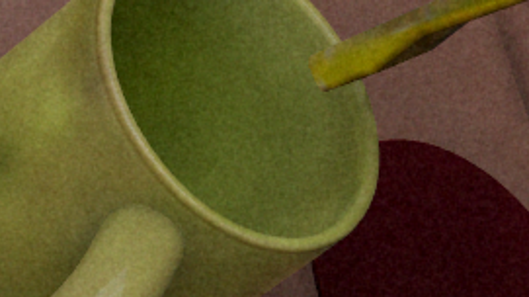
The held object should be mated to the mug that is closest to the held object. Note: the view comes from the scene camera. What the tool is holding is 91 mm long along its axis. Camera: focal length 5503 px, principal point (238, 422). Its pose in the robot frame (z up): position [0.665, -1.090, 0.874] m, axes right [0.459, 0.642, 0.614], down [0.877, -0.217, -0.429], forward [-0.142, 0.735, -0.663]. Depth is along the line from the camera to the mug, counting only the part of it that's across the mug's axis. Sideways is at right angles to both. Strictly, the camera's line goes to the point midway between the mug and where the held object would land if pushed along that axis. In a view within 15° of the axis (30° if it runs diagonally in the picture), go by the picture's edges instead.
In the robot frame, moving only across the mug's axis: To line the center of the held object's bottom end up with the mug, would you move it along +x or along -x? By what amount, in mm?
4.4 mm -x
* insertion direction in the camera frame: [-0.61, 0.43, 0.66]
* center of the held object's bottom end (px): (337, 65)
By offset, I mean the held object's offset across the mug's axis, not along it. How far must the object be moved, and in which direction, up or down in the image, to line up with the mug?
8.2 mm up
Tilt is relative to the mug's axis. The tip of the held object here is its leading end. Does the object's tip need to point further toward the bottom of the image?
Yes
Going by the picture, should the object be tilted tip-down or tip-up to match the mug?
tip-down
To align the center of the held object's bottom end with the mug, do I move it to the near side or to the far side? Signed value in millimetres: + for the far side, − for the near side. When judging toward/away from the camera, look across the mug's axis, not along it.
-14.2
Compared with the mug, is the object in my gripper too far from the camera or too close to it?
It's too far from the camera.
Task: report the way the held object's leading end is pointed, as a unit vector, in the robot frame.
[-0.20, -0.07, -0.98]
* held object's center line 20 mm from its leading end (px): (405, 38)
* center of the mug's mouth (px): (244, 89)
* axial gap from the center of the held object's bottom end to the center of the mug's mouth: 13.7 mm
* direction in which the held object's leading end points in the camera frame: [-0.74, 0.25, 0.63]
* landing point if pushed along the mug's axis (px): (298, 94)
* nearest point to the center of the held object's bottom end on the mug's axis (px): (282, 60)
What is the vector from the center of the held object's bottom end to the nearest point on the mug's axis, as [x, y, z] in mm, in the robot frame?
[-4.4, -15.8, 0.0]
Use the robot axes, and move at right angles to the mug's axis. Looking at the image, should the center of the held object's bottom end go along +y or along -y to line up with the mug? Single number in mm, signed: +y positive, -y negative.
-15.8
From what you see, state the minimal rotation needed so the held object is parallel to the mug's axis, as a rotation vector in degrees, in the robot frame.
[4, -12, 0]
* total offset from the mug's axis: 16.4 mm
